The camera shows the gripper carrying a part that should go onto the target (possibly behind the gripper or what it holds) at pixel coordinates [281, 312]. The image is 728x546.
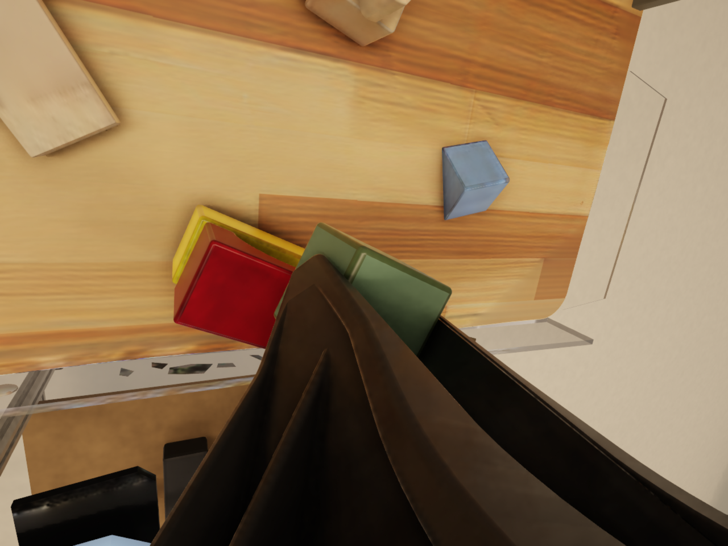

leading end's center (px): (337, 285)
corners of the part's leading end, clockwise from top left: (317, 219), (397, 258), (355, 342), (270, 315)
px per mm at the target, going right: 2.9
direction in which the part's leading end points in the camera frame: [-0.43, -0.30, 0.85]
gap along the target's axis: 23.1 mm
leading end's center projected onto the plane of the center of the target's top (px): (313, 263)
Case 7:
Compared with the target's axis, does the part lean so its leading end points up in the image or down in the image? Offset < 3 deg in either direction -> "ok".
ok
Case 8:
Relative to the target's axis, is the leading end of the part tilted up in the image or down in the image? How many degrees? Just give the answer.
0 deg
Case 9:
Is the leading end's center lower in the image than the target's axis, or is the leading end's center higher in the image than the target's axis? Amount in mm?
16.3 mm higher
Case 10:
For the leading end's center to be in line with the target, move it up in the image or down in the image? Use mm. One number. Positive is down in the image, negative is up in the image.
+16.3
